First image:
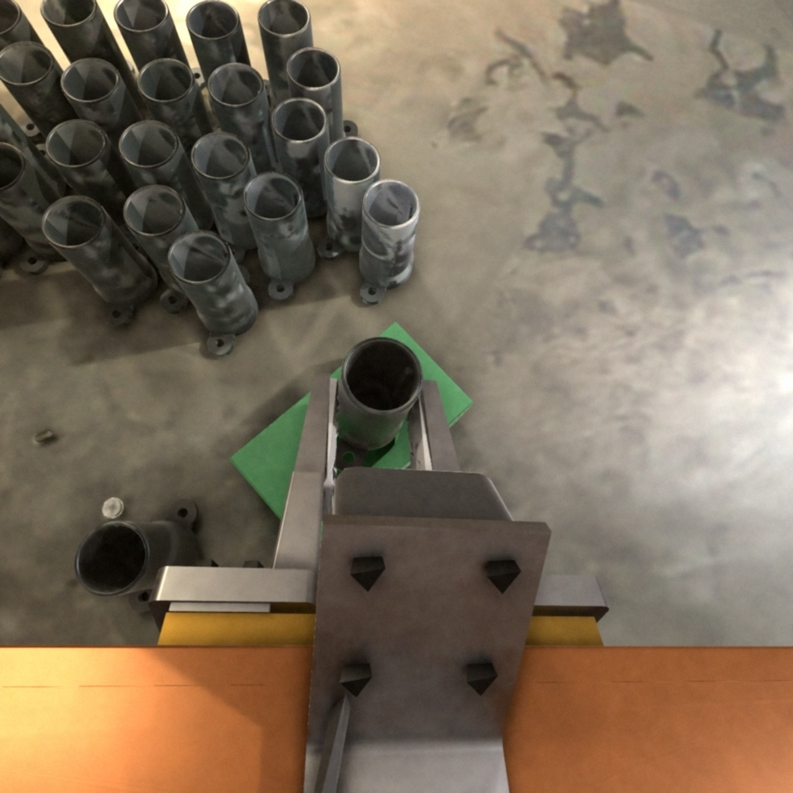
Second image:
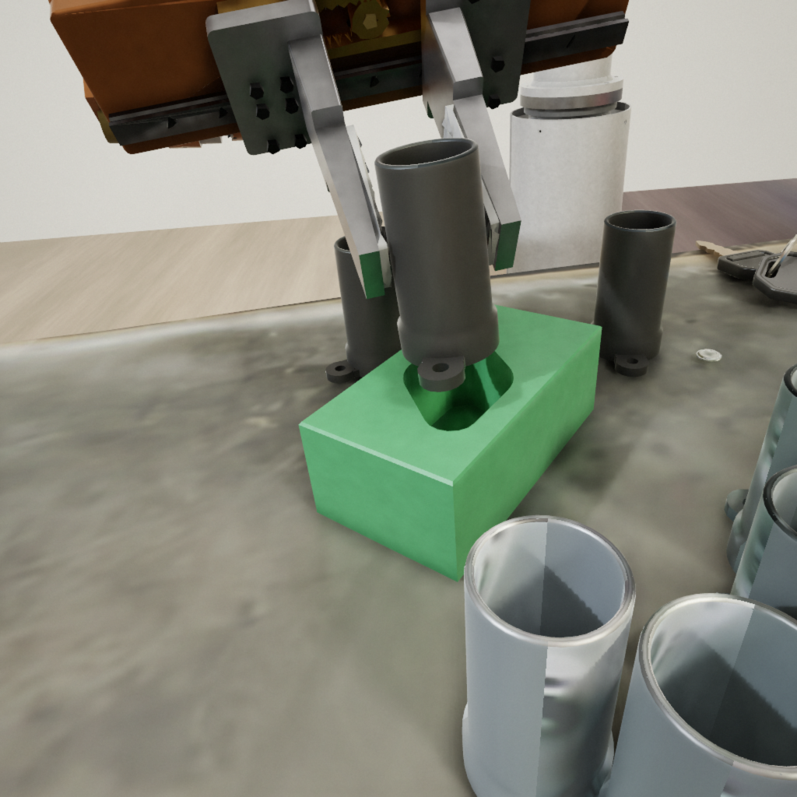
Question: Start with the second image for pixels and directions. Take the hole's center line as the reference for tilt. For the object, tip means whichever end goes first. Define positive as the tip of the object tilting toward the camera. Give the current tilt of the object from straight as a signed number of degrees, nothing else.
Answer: -2
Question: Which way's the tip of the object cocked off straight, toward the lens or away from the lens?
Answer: Away
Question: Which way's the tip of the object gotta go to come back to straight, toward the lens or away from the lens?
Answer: Toward
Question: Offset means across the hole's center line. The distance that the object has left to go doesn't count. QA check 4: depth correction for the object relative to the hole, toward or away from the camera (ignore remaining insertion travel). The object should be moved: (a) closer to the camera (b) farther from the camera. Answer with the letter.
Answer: b
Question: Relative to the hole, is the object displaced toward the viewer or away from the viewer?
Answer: Toward the viewer
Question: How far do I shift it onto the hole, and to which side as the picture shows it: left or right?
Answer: 1.5 mm to the right
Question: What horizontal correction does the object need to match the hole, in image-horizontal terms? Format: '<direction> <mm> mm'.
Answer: right 1.5 mm
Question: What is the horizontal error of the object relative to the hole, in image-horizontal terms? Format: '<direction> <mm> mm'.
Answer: left 1.5 mm
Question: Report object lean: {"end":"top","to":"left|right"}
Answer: {"end":"top","to":"left"}
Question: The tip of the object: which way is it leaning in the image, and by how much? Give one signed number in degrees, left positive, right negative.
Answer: -4°
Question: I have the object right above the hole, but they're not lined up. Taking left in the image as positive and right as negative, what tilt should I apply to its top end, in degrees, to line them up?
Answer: -4°
